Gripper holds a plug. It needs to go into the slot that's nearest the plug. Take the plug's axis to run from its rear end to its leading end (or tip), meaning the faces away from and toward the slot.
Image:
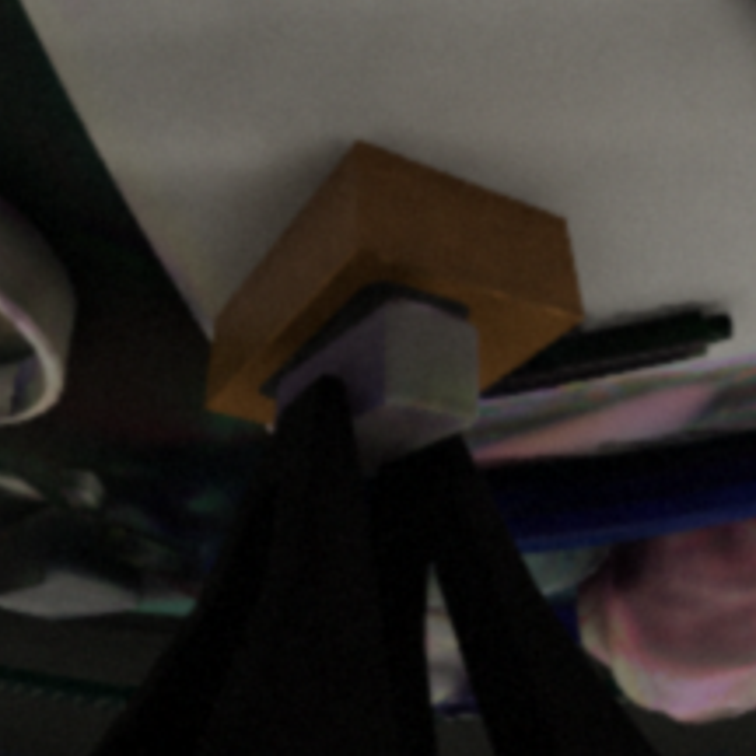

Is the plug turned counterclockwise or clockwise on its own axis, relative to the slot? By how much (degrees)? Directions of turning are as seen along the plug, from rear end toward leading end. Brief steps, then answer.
Across its leading end, its midline runs from (327, 336) to (409, 359)
Matched to the slot, that would run from (327, 336) to (409, 359)
So it's rolled about 0°
Answer: 0°

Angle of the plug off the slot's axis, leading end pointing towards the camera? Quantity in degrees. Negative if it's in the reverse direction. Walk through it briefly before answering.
If it were straight, the plug would be seen about 61° from end-on
It's seen about 66° from end-on
Its rear end leans 66 - 61 = 5° farther from the camera, so its leading end points closer to the camera
Answer: +5

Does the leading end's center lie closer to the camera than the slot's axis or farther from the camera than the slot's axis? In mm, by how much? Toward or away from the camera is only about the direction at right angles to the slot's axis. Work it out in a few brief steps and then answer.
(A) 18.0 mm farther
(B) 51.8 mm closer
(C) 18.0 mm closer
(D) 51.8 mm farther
Leading end at (369, 348), slot at (355, 356)
Gap along the axis ≈ 8.3 mm
Pushed straight in, it lands at (369, 301)
Its miss has a component of 54.5 px closer to the camera
Scale that way ≈ 3.02 px/mm
Offset = 54.5 / 3.02 = 18.0 mm
Answer: C

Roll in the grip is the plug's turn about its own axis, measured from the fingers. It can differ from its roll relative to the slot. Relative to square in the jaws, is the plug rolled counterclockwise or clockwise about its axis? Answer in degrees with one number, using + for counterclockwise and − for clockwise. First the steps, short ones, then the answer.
Across its leading end, its midline runs from (327, 336) to (409, 359)
Square in the fingers, that would run from (327, 337) to (410, 358)
So it's rolled about 1° clockwise
Answer: -1

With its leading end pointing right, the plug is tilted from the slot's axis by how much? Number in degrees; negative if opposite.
+3

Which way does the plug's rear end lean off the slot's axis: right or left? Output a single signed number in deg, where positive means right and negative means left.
-3

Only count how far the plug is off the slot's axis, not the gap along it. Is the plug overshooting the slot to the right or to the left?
right

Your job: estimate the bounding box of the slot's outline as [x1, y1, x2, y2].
[268, 292, 456, 406]

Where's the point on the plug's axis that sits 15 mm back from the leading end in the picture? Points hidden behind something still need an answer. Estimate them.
(364, 443)

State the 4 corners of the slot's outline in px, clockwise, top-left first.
(268, 387), (369, 292), (456, 317), (344, 406)

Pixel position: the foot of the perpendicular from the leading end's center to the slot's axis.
(355, 399)

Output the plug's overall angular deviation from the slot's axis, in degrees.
6°
